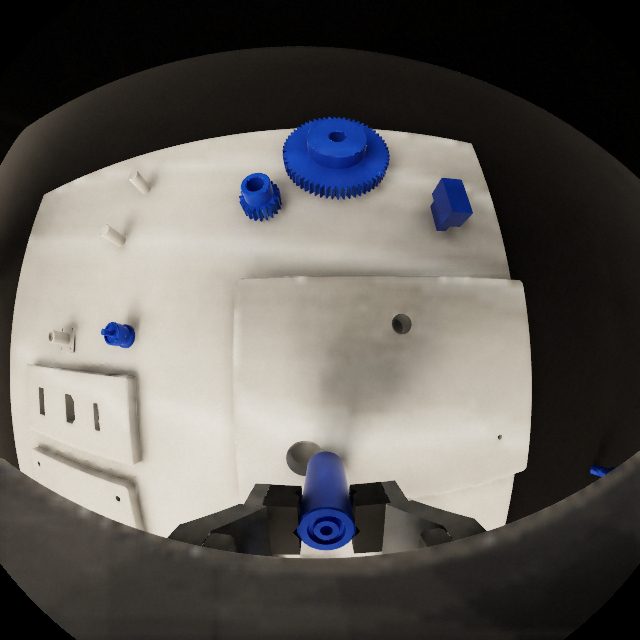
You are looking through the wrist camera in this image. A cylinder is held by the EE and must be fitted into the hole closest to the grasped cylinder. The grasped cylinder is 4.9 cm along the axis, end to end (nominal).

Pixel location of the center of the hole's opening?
[305, 458]
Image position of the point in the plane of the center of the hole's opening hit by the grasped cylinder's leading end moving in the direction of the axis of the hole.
[325, 467]
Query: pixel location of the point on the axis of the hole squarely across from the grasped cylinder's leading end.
[305, 459]
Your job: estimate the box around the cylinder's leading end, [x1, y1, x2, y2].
[307, 451, 344, 483]
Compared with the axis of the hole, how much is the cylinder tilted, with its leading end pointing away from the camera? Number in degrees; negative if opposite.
-1
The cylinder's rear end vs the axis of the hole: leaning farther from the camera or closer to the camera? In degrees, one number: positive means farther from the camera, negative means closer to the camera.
1
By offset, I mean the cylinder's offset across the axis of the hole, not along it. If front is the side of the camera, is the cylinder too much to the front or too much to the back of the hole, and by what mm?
Too much to the back, 4 mm.
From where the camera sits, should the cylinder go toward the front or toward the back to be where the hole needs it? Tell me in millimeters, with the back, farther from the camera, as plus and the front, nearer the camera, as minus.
-4 mm
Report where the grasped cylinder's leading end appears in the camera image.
[325, 467]
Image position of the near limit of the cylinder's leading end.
[326, 451]
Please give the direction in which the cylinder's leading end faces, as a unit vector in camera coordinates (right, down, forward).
[0.02, 0.14, 0.99]
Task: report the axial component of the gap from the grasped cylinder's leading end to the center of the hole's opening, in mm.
0 mm
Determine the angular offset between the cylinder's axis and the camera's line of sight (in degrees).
22 degrees
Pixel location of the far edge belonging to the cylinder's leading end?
[324, 483]
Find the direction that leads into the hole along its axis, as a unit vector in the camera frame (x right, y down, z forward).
[0.00, 0.16, 0.99]
